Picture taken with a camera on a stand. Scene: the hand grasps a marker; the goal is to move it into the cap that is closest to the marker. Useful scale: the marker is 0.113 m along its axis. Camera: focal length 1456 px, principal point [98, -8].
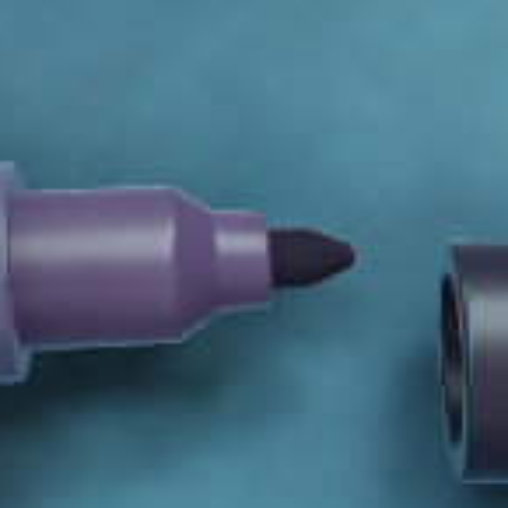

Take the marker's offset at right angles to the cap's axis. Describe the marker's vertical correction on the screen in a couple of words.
Move it down
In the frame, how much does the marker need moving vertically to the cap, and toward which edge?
8 mm, toward the bottom edge
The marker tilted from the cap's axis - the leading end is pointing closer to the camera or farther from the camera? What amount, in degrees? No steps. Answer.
farther, 2.3 degrees
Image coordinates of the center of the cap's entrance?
[451, 359]
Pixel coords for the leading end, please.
[354, 254]
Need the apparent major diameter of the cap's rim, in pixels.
173 px
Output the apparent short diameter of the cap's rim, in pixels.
20 px
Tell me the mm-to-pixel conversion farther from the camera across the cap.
1.7
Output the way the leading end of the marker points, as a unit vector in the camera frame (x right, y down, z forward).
[1.00, -0.06, -0.06]
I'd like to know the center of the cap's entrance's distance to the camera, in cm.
11.6 cm
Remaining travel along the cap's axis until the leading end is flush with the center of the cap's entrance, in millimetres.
7 mm
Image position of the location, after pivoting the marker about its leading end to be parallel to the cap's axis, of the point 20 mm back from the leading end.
[93, 255]
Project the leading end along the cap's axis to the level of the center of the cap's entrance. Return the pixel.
[447, 254]
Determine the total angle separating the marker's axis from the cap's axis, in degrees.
3.4 degrees
